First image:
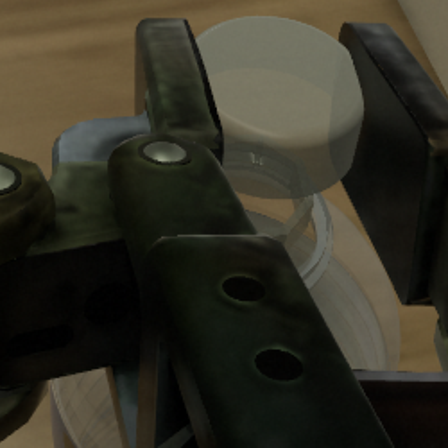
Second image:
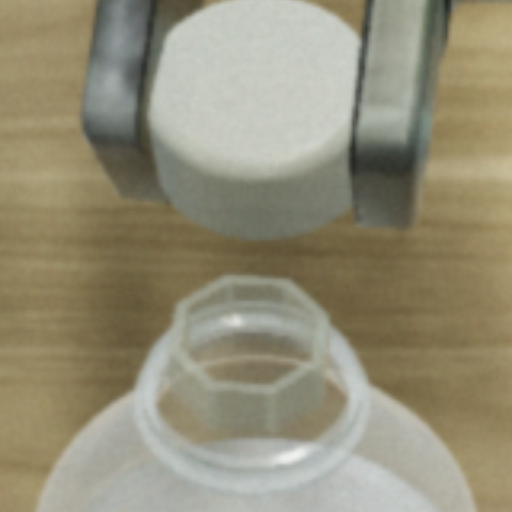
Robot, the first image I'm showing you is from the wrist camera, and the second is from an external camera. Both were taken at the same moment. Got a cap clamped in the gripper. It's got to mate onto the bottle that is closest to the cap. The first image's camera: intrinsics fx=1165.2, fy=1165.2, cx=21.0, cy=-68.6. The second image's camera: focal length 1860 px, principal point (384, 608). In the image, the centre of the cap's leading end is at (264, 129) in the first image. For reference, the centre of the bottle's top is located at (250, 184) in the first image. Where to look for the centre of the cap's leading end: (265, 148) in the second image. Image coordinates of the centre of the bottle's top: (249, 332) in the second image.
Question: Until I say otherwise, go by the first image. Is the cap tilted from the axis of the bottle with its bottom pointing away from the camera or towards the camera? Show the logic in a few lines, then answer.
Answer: Bottom at (264, 129)
10 mm back along its center line: (273, 78)
If it were straight, that would be at (273, 86)
The difference has a component of 9.1 px away from the camera
At about 5.8 px/mm, that's 9.1 / 5.8 = 1.6 mm
Its top leans asin(1.6 / 10) = 9° that way, so its bottom points towards the camera
=> Towards

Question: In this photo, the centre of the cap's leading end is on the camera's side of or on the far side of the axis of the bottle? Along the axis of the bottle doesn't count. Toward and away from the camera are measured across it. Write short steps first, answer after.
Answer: The first image: bottom at (264, 129), bottle at (250, 184)
The second image: bottom at (265, 148), bottle at (249, 332)
Let g be the gap along the axis, d the offset away from the first image's camera, and s the offset to the right in the first image
s ≈ 0.6 mm
In the first image it looks 7.8 mm out along the axis: 0.55 g + 0.83 d = 7.8
In the second image it looks 20.5 mm out along the axis: 0.68 g - 0.65 d + 0.35 s = 20.5
Solving: g = 23.8 mm, d = -6.4 mm
=> Camera's side

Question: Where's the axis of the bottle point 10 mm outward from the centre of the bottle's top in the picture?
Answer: (257, 148)

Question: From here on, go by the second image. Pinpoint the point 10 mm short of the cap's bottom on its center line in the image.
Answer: (258, 86)

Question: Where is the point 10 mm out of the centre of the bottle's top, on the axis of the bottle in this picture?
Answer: (247, 274)

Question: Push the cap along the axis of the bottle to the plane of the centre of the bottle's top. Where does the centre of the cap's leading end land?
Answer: (268, 296)

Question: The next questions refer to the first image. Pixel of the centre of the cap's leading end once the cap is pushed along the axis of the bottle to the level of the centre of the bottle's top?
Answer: (247, 219)

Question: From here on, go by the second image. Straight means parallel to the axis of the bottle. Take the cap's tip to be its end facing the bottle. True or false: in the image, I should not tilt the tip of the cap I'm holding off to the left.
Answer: False

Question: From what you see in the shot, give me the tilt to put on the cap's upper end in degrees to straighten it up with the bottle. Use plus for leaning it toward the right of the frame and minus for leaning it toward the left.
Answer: 4°
